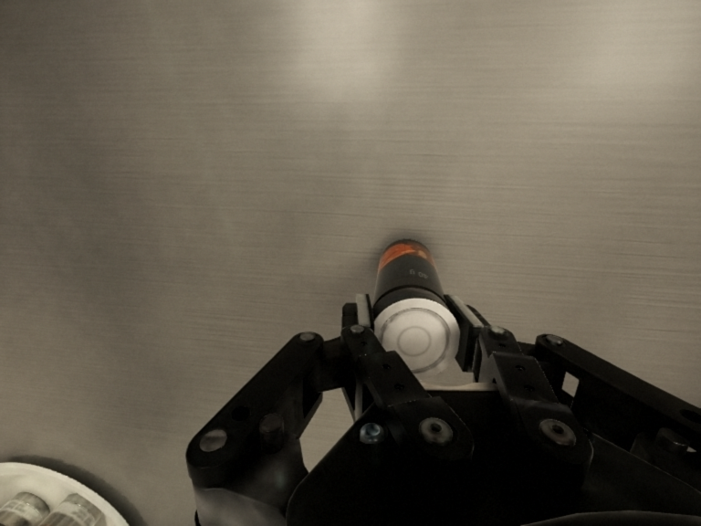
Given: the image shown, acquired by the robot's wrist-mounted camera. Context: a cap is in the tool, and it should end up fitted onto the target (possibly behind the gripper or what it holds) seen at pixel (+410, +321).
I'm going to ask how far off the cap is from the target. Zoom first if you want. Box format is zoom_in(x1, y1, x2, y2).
zoom_in(340, 240, 500, 400)
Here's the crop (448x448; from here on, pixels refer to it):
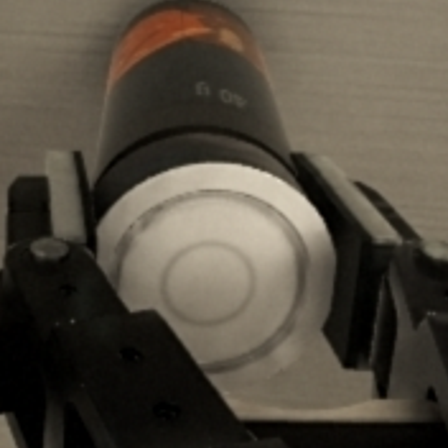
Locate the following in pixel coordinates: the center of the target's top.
x=197, y=227
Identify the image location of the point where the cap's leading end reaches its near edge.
x=185, y=134
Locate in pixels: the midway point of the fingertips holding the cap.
x=176, y=193
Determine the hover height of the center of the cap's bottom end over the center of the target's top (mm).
9.8
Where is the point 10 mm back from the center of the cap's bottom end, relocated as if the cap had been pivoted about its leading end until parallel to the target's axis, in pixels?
x=195, y=278
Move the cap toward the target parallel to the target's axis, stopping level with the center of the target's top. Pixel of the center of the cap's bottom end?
x=192, y=217
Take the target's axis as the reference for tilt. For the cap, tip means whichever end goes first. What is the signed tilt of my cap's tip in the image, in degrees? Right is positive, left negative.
-8.6°
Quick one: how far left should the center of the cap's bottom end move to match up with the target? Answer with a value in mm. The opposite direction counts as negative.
-0.8
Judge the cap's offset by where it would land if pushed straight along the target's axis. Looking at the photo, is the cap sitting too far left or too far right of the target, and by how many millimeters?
Too far left, 0.8 mm
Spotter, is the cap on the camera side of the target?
Yes
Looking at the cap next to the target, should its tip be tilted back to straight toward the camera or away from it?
Its tip should be tilted back toward the camera.
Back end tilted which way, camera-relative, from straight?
Toward the camera.
